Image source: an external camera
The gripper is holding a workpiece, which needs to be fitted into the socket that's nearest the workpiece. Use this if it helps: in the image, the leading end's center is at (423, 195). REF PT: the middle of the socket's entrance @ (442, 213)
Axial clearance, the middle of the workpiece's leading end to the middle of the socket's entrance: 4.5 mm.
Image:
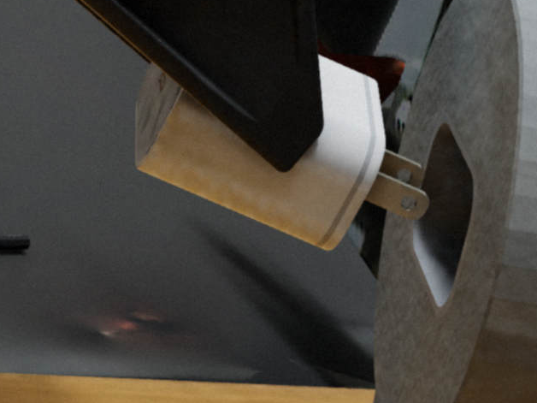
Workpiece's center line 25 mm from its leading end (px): (312, 147)
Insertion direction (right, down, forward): [0.97, 0.18, 0.15]
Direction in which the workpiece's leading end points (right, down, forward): [0.90, 0.39, 0.18]
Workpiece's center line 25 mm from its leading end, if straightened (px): (304, 173)
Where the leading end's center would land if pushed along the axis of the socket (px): (445, 199)
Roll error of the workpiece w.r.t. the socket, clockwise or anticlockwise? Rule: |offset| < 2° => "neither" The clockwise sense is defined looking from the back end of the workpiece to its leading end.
Clockwise
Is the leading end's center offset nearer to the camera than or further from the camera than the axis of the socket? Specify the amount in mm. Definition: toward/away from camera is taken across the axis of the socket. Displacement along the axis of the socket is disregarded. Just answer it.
0 mm
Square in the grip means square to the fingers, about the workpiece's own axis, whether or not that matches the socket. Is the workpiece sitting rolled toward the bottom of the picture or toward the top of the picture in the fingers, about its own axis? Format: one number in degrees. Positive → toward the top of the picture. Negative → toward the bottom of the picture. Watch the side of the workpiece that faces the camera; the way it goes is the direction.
-19
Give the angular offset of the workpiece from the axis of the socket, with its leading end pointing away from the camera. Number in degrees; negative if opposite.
2
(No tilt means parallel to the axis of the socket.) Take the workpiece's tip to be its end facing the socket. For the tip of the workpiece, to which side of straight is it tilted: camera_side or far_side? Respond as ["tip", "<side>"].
["tip", "far_side"]
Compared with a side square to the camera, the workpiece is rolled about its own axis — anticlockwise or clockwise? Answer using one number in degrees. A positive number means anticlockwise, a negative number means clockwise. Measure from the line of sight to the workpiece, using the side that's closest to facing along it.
-22
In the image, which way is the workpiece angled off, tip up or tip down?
Tip down
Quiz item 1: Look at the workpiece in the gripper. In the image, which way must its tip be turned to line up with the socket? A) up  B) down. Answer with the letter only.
A
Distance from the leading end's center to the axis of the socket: 3 mm
